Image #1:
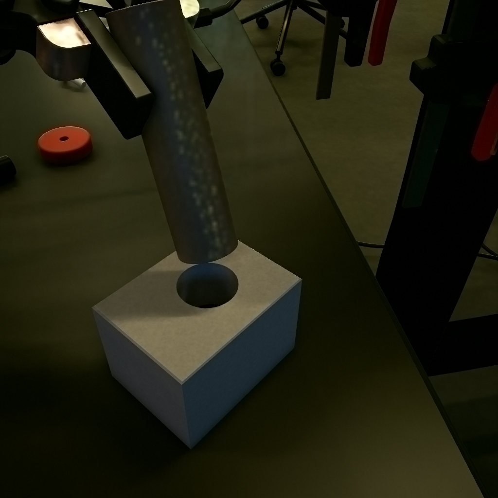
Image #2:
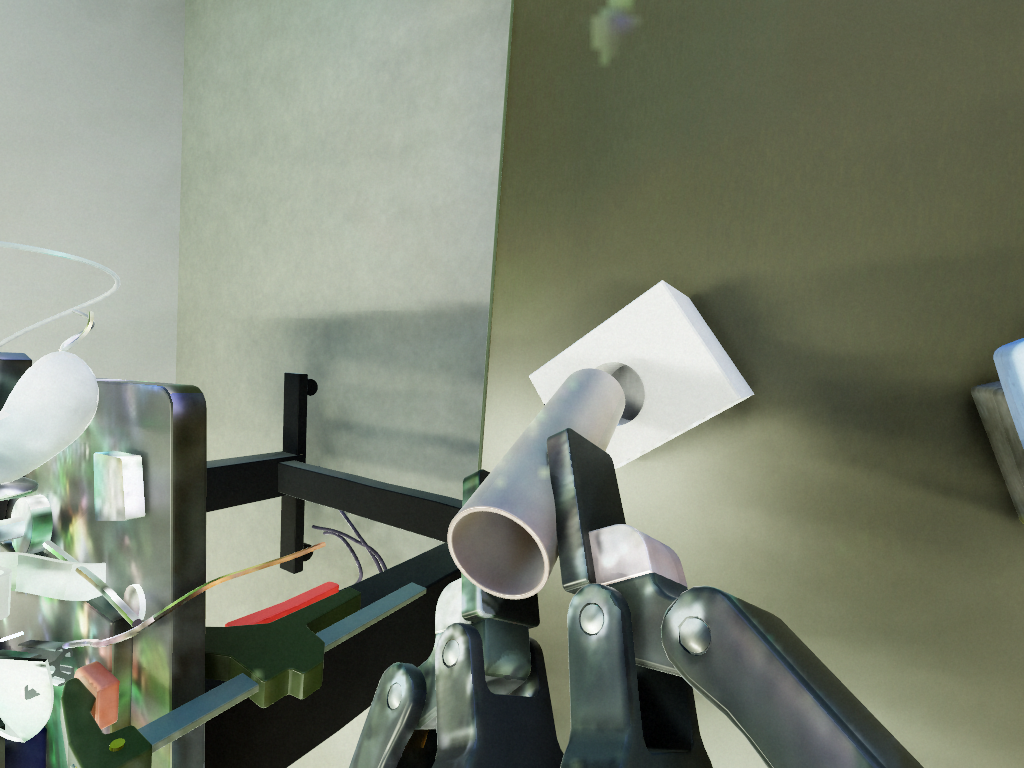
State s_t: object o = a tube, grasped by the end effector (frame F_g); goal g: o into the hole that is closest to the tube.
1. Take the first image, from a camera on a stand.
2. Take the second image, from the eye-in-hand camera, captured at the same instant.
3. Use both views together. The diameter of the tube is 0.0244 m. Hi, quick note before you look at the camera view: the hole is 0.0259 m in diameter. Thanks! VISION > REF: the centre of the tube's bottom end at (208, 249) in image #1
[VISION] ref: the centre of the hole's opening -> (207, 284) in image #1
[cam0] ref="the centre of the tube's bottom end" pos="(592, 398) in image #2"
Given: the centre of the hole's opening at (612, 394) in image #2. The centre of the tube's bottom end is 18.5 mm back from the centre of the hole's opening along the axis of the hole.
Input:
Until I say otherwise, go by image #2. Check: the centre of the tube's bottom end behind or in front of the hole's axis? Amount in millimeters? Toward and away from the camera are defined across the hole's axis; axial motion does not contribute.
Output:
Behind, 1.5 mm
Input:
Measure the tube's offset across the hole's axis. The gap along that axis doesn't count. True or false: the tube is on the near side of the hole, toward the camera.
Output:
False
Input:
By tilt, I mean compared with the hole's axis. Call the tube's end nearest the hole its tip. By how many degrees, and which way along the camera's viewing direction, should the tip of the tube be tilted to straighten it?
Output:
5.3° toward the camera
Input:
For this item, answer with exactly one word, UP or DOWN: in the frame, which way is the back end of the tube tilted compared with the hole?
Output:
DOWN
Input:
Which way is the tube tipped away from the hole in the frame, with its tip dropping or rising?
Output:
rising
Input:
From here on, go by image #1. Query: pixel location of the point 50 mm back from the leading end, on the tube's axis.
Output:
(174, 124)
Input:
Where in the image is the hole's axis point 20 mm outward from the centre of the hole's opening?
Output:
(205, 249)
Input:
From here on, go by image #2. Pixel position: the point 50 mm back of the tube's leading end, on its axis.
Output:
(551, 465)
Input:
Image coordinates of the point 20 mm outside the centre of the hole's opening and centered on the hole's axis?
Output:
(594, 395)
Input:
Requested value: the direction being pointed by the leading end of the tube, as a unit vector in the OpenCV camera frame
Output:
[0.38, -0.35, 0.86]
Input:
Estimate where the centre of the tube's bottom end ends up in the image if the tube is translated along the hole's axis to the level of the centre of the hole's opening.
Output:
(609, 397)
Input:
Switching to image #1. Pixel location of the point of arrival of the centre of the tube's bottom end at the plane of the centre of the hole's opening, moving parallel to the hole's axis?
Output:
(210, 281)
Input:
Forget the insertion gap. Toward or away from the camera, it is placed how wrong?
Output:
Too far away from the camera
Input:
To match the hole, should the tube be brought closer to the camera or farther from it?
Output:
Closer
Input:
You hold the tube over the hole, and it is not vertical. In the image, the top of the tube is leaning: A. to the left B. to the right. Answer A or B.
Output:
A
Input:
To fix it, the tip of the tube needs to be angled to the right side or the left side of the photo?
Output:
It needs to be angled to the left side.
